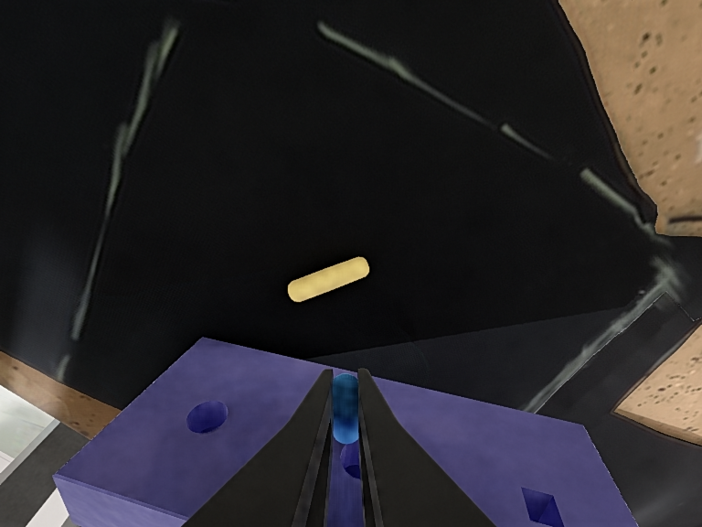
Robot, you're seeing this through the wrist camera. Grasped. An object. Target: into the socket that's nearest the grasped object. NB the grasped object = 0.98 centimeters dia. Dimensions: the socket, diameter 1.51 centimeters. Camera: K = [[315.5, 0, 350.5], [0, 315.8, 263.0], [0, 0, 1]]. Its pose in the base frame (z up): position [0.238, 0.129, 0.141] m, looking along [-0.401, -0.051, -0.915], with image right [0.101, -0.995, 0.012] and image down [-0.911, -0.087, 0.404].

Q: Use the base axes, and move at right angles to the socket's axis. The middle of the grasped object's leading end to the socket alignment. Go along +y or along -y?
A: -y
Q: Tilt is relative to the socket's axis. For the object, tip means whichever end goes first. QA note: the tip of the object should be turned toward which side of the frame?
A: Left
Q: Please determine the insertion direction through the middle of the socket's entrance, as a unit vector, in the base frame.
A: [-1.00, 0.00, 0.00]
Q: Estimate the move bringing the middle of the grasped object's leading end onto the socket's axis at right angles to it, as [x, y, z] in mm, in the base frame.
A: [0.0, -6.2, 1.0]
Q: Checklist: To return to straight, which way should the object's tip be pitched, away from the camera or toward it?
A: The tip should be pitched 2° toward the camera.
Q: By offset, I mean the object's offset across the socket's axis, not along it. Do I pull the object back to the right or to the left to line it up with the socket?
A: right
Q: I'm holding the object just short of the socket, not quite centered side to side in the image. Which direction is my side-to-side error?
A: Leftward.
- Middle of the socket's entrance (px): (361, 458)
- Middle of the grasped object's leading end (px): (347, 434)
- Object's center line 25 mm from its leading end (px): (344, 380)
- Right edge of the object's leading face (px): (360, 435)
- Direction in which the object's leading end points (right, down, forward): [0.03, 0.91, 0.42]
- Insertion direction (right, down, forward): [-0.10, 0.91, 0.40]
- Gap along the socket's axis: 10.8 mm
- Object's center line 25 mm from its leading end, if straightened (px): (354, 380)
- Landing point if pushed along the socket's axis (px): (344, 454)
